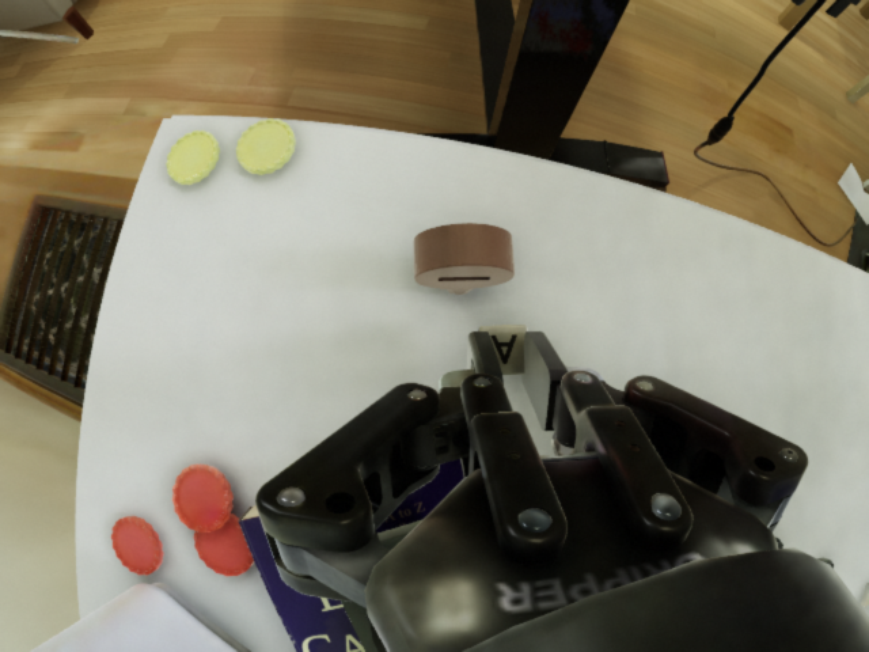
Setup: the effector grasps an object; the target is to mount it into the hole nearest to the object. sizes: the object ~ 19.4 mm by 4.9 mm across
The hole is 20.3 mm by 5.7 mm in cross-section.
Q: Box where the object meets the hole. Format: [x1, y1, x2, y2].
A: [410, 230, 610, 430]
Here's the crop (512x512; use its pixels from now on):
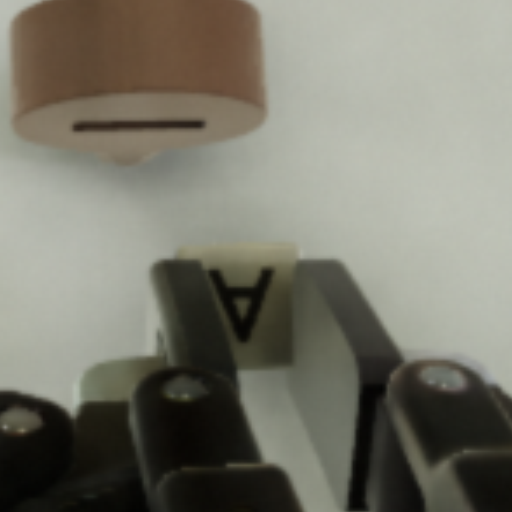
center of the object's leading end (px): (237, 244)
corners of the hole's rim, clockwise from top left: (73, 122), (208, 119), (203, 128), (72, 131)
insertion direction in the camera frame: [-0.03, -0.99, 0.13]
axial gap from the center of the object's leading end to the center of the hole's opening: 18.1 mm
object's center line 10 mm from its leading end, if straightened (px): (240, 309)
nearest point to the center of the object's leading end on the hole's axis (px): (144, 243)
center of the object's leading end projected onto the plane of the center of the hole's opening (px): (231, 129)

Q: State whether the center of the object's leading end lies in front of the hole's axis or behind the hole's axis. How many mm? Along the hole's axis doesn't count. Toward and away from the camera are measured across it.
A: Can't tell exactly from this view: probably between 1.0 mm in front and 9.0 mm behind. I'd look again from closer, or from another side.

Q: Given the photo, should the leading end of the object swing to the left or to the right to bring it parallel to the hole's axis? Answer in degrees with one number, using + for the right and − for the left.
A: -0.6

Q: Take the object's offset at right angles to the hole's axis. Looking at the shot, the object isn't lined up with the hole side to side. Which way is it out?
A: Right

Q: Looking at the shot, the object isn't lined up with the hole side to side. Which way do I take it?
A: Left
